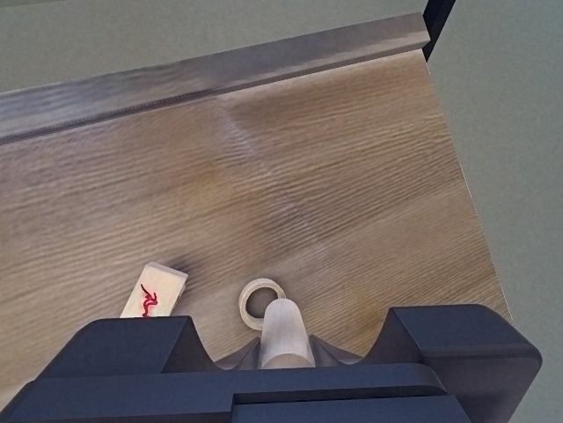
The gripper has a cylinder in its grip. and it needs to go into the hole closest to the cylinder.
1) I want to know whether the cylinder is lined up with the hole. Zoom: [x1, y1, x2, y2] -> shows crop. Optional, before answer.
[210, 230, 370, 390]
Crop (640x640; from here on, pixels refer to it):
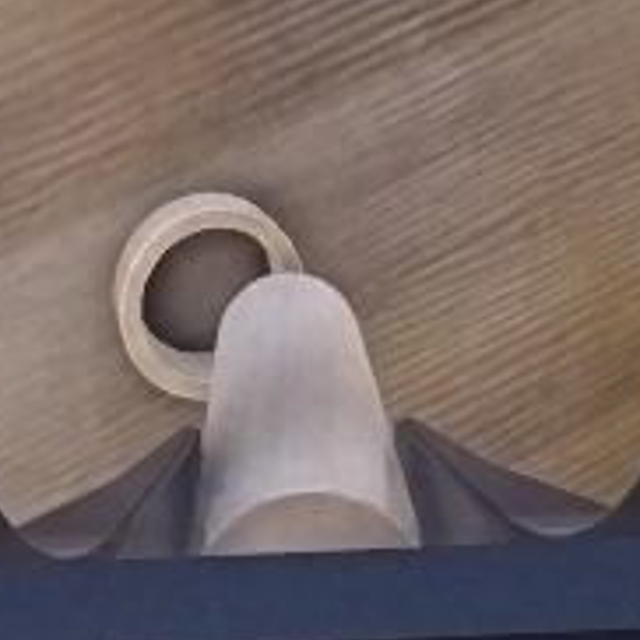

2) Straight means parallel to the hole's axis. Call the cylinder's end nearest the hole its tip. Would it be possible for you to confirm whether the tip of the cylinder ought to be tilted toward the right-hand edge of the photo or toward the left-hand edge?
It ought to be tilted toward the left-hand edge.

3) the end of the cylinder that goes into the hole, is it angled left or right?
right

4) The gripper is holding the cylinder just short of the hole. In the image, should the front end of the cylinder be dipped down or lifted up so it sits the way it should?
up

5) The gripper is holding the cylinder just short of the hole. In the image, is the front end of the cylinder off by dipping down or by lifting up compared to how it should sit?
down

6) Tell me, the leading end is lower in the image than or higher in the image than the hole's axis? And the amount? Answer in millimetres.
5 mm lower

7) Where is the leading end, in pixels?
(288, 346)

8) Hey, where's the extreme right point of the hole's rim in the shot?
(288, 296)

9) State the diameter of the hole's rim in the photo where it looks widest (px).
159

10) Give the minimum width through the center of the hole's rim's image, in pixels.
143

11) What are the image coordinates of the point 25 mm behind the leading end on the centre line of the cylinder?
(292, 394)

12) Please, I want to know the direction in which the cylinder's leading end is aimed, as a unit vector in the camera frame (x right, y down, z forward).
[-0.02, 0.08, 1.00]

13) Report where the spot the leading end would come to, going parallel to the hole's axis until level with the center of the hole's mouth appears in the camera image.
(269, 319)

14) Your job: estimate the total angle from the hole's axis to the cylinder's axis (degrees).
14
